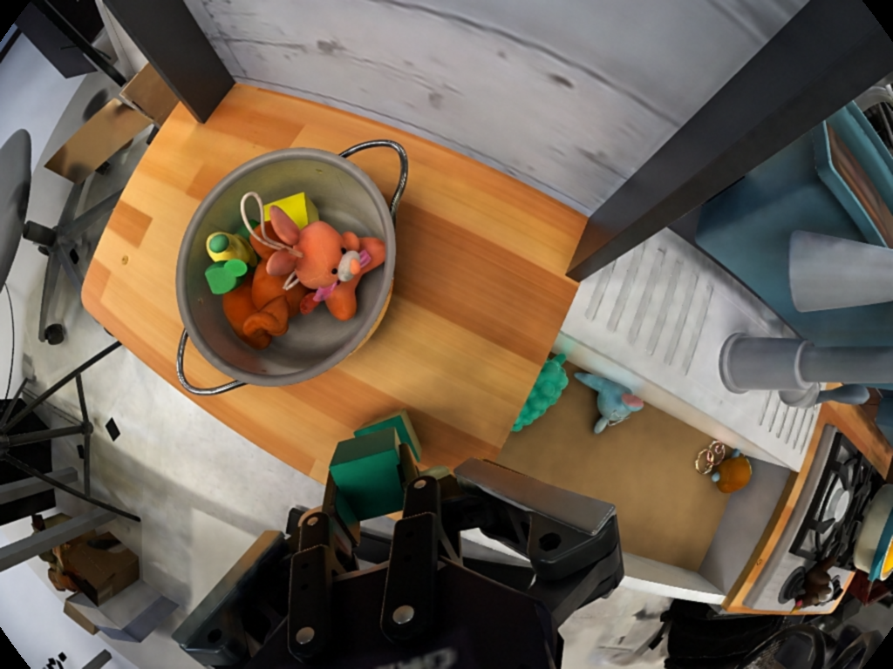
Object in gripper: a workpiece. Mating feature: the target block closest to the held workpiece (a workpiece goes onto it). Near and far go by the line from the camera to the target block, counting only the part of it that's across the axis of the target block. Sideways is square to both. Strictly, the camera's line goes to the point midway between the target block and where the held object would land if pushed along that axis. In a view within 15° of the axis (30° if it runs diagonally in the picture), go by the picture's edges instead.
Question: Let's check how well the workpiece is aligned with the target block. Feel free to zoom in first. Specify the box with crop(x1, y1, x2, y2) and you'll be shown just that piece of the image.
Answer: crop(320, 390, 450, 520)
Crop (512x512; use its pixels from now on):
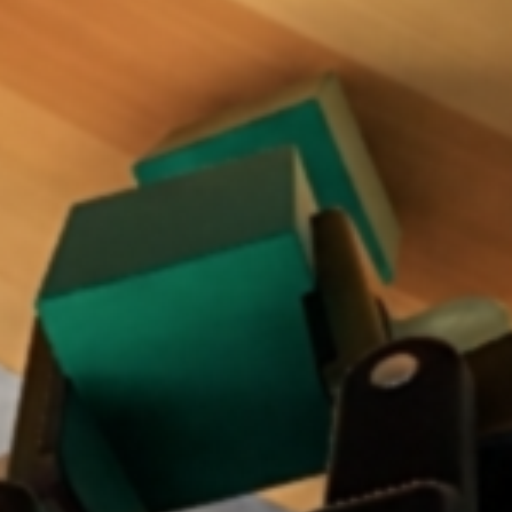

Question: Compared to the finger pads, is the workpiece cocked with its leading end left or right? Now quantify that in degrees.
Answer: left, 0.3°

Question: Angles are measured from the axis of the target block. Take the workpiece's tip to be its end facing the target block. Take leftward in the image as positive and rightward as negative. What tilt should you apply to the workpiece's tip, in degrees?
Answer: -9.6°

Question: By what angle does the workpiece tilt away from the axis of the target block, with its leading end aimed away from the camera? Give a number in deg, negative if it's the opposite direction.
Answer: -3.8

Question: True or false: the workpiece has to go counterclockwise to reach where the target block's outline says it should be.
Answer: True.

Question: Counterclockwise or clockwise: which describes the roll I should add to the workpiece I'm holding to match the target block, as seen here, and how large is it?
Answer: Counterclockwise, 4.6°.

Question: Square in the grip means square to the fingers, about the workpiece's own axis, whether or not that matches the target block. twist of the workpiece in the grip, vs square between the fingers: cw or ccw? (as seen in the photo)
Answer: cw

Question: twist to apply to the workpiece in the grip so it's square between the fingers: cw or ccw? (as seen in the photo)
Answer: ccw
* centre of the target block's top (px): (261, 226)
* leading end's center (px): (219, 276)
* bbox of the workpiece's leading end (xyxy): [69, 139, 366, 402]
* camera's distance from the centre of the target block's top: 21.0 cm
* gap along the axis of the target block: 27.1 mm
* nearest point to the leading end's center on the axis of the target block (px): (232, 279)
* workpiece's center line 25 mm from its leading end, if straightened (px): (182, 339)
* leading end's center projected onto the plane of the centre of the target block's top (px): (249, 224)
